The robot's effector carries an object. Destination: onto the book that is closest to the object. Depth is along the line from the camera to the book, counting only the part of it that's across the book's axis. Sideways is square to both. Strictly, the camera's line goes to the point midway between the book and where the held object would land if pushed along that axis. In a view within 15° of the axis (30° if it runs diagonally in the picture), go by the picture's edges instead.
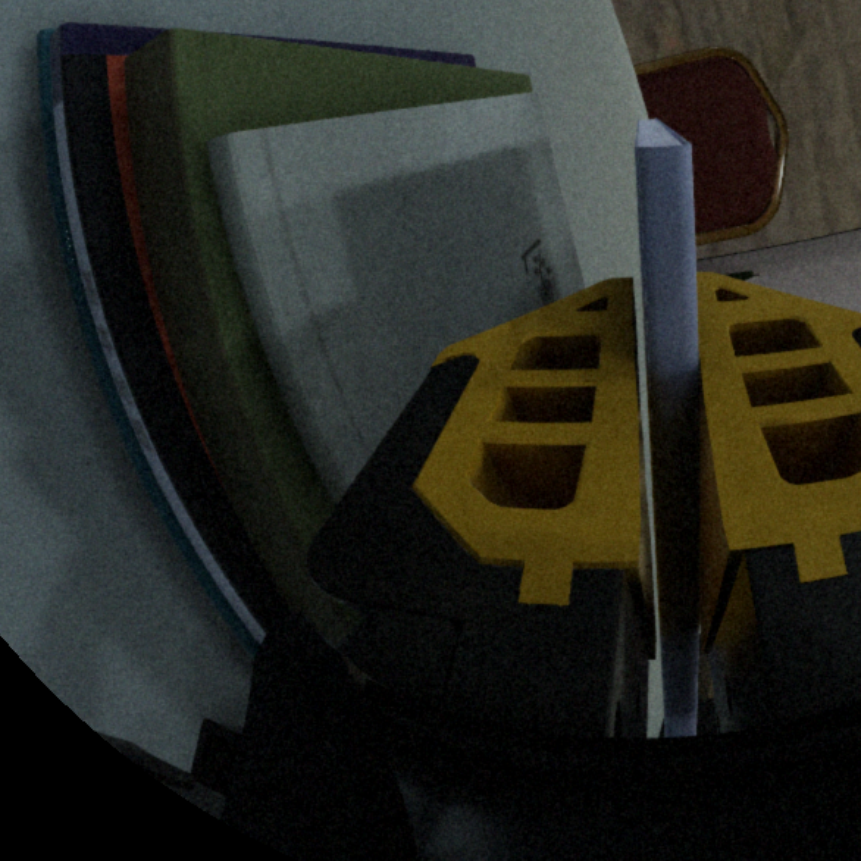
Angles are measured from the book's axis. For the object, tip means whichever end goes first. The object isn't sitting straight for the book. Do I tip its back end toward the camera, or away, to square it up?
Toward
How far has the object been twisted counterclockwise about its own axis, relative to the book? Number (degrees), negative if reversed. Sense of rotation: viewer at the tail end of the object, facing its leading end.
-2
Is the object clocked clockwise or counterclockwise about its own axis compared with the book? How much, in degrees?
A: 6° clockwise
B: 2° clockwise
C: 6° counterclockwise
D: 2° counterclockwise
B
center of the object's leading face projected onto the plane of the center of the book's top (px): (529,493)
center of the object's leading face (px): (656,496)
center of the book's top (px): (532,430)
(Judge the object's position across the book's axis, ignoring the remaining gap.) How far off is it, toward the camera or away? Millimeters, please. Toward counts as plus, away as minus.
+2 mm
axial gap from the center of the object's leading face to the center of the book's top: 40 mm
